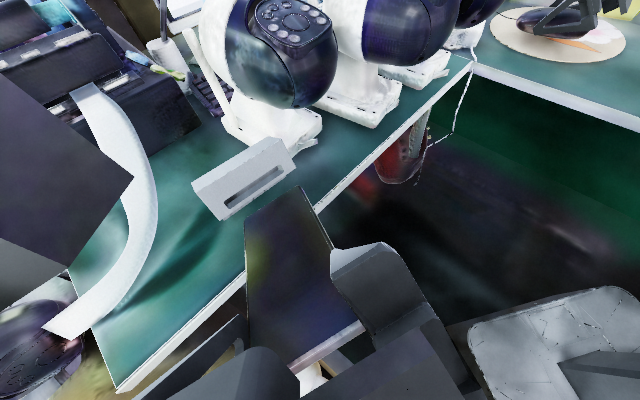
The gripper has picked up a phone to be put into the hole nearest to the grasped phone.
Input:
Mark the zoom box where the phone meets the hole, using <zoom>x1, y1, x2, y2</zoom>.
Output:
<zoom>160, 90, 470, 400</zoom>
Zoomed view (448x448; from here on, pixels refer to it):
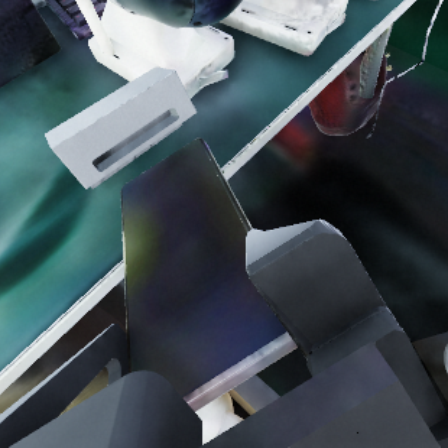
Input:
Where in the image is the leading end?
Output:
(163, 165)
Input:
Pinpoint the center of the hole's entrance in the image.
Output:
(138, 138)
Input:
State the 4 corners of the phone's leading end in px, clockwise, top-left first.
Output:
(121, 185), (198, 136), (204, 145), (129, 193)
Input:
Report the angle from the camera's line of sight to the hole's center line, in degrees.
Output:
23
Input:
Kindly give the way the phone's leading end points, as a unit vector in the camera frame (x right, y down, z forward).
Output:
[-0.30, -0.48, 0.82]
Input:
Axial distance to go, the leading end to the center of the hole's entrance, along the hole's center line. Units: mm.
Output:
Can't tell exactly from this far: probably 0 to 21 mm. A closer look would help.
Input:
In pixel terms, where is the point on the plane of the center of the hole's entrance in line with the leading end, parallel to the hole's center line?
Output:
(155, 158)
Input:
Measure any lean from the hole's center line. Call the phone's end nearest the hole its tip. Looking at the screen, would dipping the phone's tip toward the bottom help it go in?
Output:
Yes
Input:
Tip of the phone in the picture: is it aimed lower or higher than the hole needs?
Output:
higher
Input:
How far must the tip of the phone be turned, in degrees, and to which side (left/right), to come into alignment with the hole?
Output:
16 degrees, left
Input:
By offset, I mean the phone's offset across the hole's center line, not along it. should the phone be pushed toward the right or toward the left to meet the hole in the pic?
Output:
toward the left
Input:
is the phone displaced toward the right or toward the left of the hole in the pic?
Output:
toward the right
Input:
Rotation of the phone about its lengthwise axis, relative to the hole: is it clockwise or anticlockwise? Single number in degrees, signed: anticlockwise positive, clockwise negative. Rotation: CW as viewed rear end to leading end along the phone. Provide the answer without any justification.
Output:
+6
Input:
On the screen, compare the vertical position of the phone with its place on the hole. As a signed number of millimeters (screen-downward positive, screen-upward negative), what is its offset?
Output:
+18.2 mm
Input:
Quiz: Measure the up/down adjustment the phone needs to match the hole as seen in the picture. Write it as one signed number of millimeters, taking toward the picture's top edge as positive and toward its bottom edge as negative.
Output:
+18.2 mm
